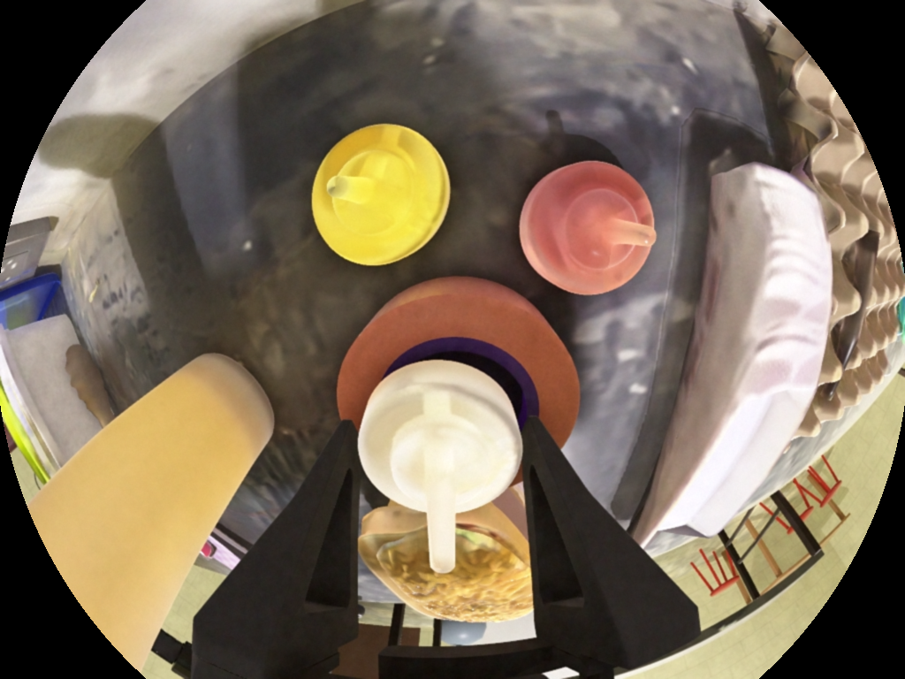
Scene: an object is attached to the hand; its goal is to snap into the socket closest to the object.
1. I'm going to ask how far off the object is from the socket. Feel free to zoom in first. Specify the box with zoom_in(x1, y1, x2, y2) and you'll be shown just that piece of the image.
zoom_in(190, 229, 640, 679)
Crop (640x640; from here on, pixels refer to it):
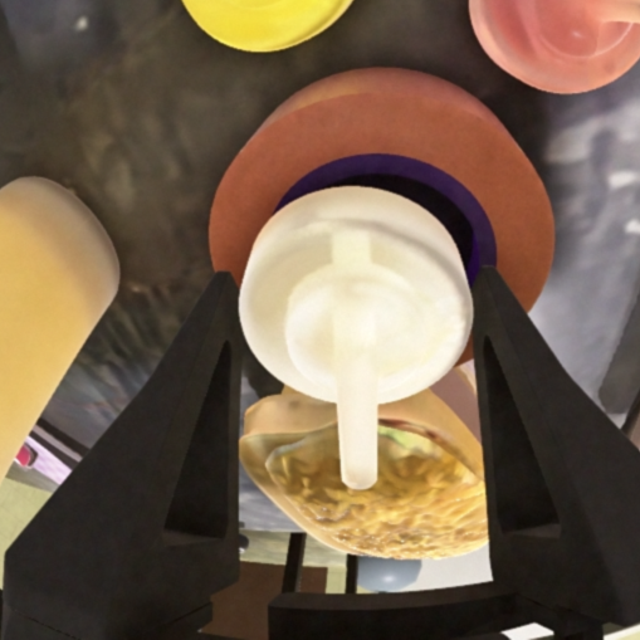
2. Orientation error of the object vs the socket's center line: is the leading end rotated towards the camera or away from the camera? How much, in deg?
away, 1 deg
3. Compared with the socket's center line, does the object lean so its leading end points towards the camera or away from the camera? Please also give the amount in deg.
away, 1 deg
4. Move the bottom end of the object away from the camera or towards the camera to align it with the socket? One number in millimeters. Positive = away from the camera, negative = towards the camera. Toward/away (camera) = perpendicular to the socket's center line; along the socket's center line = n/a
3.6
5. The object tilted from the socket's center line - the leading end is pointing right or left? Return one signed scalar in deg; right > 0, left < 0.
-4
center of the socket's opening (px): (380, 269)
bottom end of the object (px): (355, 286)
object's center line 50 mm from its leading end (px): (358, 463)
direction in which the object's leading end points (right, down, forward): [-0.04, -0.36, 0.93]
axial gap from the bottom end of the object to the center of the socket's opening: 12.8 mm
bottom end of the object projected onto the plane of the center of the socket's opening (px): (358, 257)
